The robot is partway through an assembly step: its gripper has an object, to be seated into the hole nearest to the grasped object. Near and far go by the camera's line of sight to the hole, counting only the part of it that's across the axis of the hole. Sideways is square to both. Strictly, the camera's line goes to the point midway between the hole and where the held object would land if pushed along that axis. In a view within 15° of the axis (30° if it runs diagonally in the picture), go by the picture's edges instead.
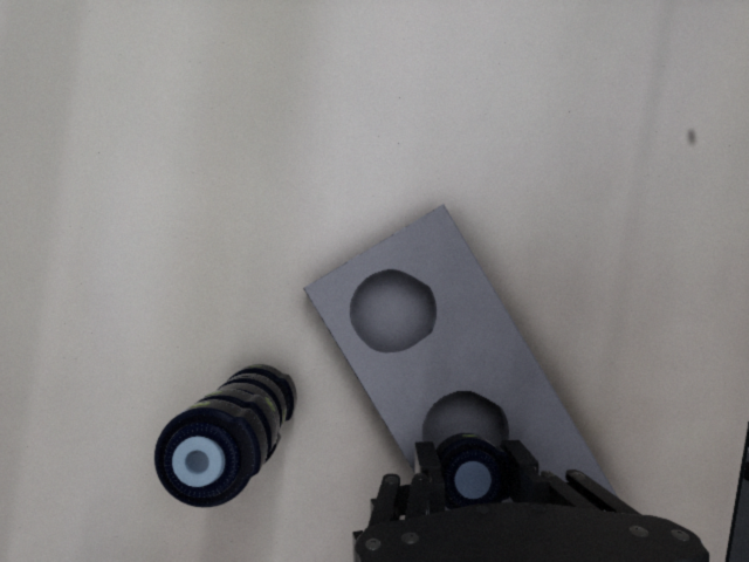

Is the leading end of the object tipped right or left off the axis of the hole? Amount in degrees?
3° left

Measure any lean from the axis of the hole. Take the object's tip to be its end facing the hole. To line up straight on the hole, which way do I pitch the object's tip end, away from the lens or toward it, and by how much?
Toward the lens, 4°

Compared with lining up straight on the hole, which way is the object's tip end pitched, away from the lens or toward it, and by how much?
Away from the lens, 4°

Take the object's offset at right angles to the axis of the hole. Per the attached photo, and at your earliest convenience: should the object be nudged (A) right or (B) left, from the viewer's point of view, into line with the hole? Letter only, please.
A

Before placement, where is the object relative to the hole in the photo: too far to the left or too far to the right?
It's too far to the left.

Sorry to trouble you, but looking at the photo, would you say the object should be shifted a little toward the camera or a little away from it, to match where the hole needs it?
toward

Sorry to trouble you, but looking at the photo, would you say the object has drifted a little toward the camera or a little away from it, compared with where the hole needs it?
away

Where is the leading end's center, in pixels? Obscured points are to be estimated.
x=468, y=469

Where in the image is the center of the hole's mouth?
x=465, y=432

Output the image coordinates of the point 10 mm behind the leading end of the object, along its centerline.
x=474, y=477

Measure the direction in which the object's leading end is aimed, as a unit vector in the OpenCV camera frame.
[-0.02, 0.07, 1.00]

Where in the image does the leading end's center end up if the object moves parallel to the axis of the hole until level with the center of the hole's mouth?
x=464, y=462

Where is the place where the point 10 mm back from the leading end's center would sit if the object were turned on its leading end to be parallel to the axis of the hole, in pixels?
x=473, y=480

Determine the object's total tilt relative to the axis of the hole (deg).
5
